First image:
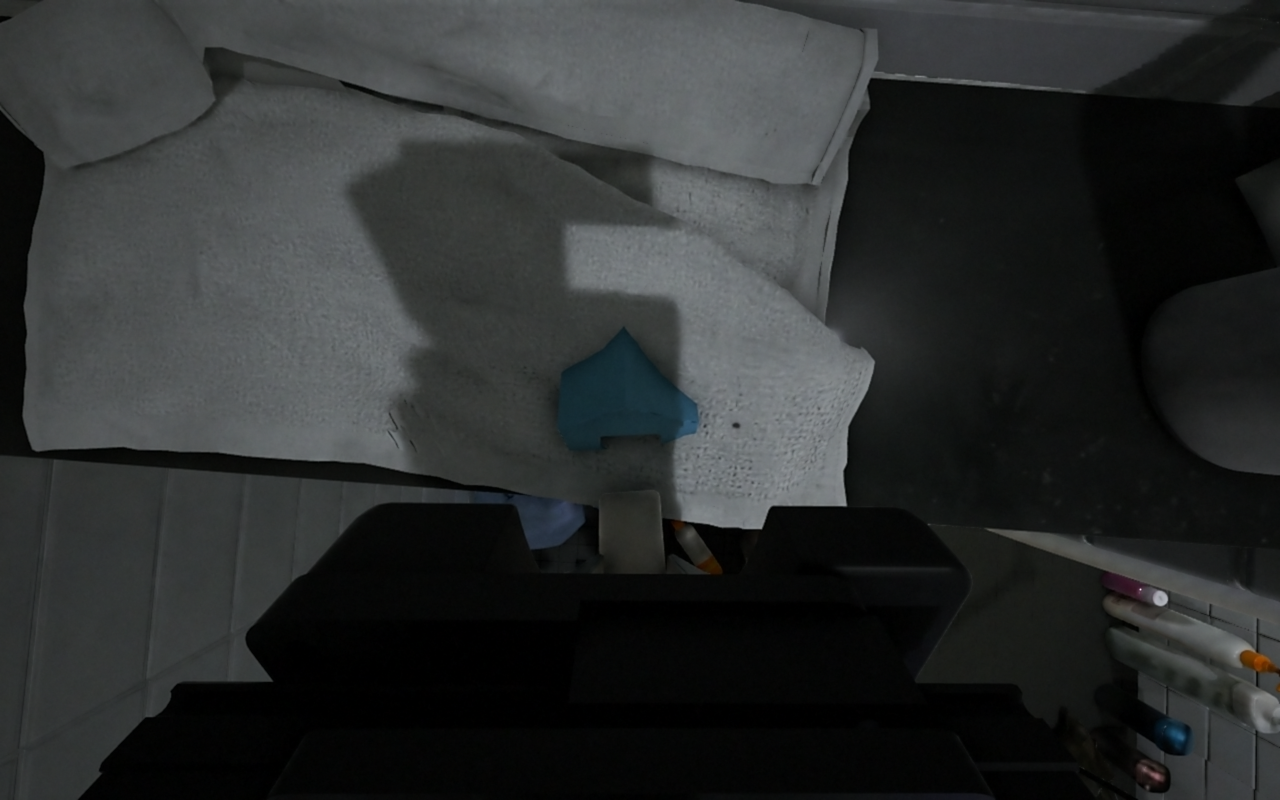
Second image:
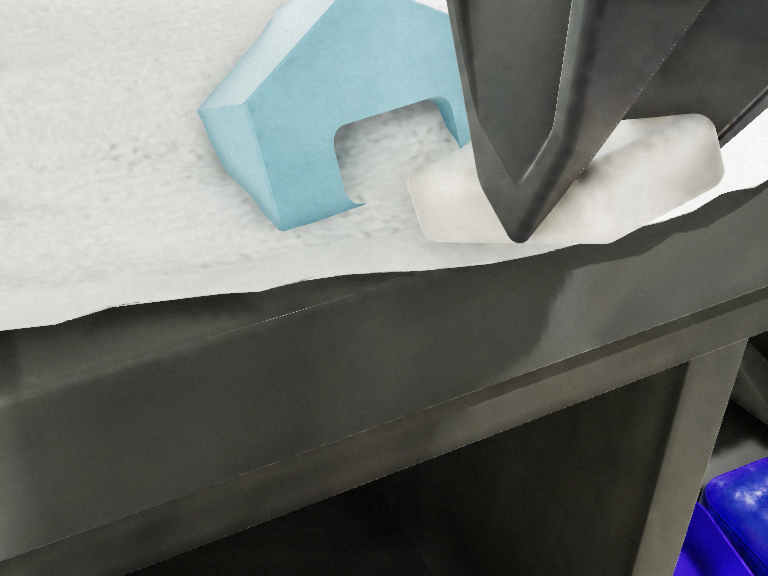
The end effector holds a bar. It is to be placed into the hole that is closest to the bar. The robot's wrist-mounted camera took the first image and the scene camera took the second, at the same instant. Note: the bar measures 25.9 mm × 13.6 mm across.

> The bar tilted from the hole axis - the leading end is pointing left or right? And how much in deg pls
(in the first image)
1.2° left
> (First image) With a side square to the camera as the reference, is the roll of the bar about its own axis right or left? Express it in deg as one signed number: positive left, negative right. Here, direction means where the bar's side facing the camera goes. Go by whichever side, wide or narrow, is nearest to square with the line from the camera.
+5.6
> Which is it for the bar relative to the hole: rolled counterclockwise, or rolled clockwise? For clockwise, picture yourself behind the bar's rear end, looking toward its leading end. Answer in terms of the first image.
Counterclockwise
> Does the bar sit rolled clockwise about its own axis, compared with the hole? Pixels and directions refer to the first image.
No
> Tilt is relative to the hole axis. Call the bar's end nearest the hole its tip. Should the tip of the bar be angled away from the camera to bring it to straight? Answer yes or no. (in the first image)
no
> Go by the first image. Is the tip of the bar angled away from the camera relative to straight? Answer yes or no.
yes
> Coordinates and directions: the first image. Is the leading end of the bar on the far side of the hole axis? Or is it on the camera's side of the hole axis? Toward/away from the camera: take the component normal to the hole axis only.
Far side
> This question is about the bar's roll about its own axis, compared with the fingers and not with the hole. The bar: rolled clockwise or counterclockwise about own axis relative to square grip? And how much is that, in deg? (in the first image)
6.1° counterclockwise
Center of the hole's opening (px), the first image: (630, 441)
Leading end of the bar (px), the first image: (630, 494)
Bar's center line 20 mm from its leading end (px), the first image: (632, 542)
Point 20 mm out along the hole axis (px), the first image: (631, 486)
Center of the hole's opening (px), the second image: (399, 149)
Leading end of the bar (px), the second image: (465, 183)
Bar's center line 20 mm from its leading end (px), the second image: (535, 180)
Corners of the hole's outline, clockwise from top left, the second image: (328, 129), (448, 92), (465, 167), (349, 208)
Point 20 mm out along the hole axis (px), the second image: (455, 147)
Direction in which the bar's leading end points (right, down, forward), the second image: [-0.49, -0.07, 0.87]
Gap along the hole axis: 21.7 mm
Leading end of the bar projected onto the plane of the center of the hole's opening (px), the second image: (404, 181)
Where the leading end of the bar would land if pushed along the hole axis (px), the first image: (629, 447)
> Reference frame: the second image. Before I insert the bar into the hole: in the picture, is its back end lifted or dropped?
Lifted
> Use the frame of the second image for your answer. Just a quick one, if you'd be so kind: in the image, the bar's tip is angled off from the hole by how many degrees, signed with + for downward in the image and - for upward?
+2.4°
